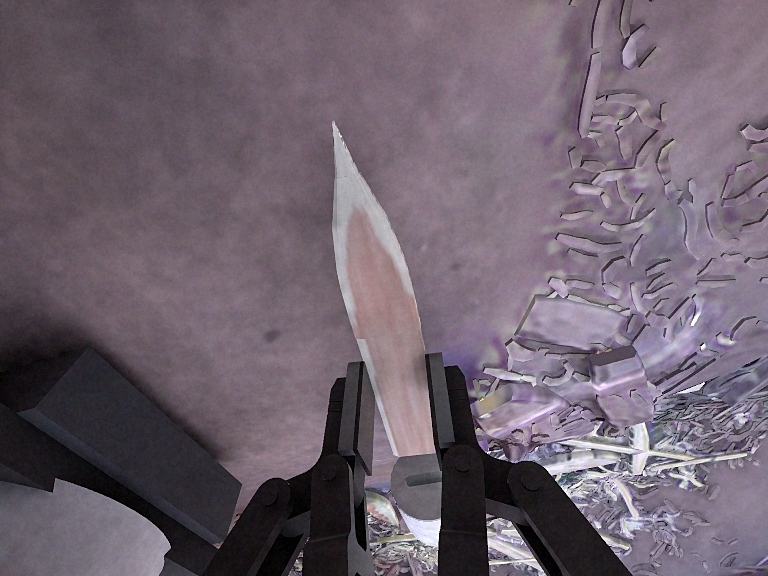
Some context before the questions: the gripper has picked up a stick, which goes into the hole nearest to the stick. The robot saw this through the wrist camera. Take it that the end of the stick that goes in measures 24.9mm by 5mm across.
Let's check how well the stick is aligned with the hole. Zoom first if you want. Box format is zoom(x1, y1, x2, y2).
zoom(300, 326, 550, 576)
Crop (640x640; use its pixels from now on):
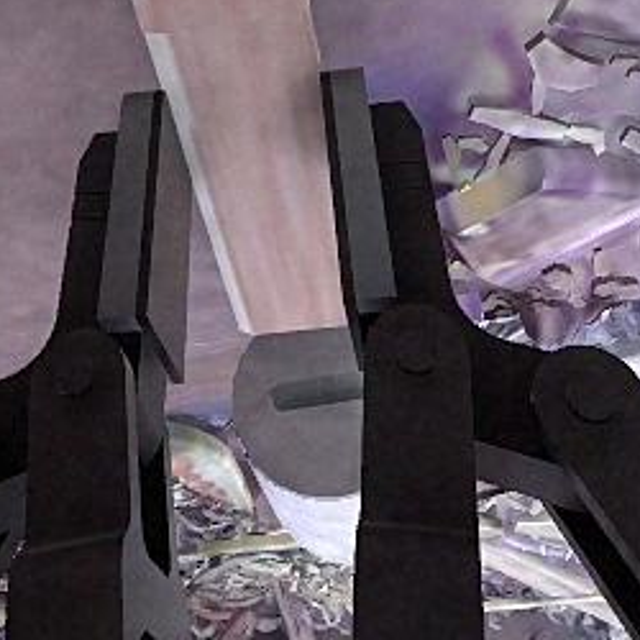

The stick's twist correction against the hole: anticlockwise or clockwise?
The twist correction is anticlockwise.

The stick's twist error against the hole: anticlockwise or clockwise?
The twist error is clockwise.

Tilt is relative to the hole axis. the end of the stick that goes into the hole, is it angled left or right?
left

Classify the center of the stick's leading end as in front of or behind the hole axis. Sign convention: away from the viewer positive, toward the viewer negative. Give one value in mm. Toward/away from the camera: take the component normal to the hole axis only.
-4.5

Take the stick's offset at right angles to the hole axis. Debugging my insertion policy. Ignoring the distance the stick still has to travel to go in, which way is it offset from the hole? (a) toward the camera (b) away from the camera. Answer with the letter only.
a

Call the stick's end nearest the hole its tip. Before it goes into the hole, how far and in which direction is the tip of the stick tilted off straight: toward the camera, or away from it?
3° toward the camera

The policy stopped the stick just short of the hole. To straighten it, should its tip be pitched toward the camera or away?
Its tip should be pitched away from the camera.

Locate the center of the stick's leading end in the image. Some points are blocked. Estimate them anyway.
(304, 317)

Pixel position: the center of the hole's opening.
(327, 390)

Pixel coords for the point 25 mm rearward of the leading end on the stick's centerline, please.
(282, 232)

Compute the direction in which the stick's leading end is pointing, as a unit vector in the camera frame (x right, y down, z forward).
[0.20, 0.83, 0.52]

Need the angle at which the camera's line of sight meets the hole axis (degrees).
28

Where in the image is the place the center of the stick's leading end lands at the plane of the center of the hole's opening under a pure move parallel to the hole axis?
(338, 408)
